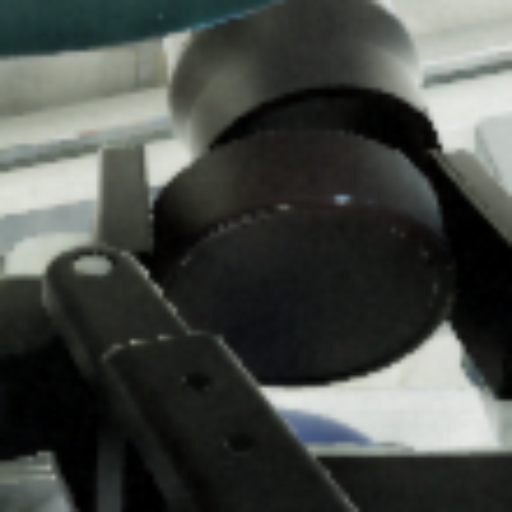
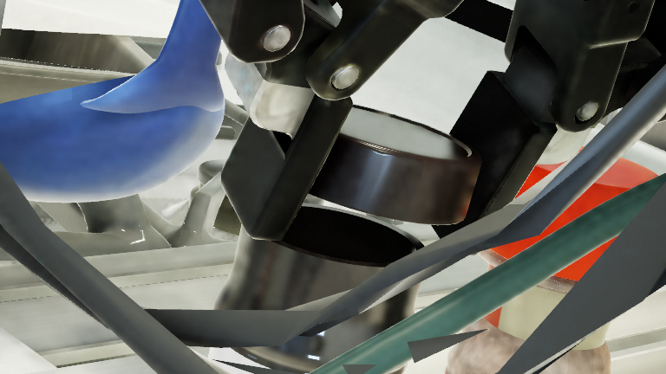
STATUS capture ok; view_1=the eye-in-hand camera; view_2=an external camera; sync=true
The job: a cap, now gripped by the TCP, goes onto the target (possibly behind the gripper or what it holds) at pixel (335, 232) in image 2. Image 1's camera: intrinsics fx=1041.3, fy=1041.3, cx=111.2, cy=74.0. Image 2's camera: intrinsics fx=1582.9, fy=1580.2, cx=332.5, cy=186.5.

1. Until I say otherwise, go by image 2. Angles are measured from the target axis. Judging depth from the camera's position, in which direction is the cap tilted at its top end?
Away from the camera's position

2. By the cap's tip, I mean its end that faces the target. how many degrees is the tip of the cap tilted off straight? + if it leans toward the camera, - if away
+2°

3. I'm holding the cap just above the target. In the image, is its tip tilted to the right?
No

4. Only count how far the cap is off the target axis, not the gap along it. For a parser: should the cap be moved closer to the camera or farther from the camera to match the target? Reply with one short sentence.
It should be moved closer to the camera.

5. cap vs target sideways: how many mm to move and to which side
4 mm, left

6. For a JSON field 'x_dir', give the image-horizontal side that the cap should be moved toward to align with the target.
left
